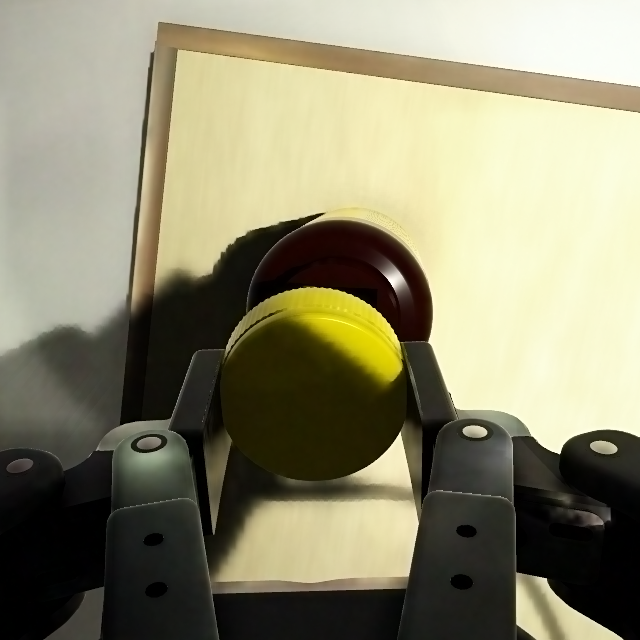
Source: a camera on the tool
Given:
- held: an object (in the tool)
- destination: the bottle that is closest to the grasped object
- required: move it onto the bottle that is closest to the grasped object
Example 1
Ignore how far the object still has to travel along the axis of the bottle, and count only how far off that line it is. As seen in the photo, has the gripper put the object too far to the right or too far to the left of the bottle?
It has put it too far to the left.
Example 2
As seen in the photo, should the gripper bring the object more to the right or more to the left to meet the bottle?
It should bring it more to the right.
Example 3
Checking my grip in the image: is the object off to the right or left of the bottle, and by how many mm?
Left, 2.7 mm
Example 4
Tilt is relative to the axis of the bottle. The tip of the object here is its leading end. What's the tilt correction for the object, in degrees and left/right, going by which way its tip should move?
6° right
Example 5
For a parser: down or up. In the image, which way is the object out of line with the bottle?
down
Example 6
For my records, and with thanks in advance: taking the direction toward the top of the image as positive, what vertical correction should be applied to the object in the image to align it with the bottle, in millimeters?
+6.0 mm
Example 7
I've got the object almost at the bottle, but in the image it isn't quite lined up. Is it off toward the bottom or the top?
bottom
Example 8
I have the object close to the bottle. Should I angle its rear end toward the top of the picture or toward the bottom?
Top
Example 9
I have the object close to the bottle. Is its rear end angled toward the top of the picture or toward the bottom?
Bottom
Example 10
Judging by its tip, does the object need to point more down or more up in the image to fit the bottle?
down
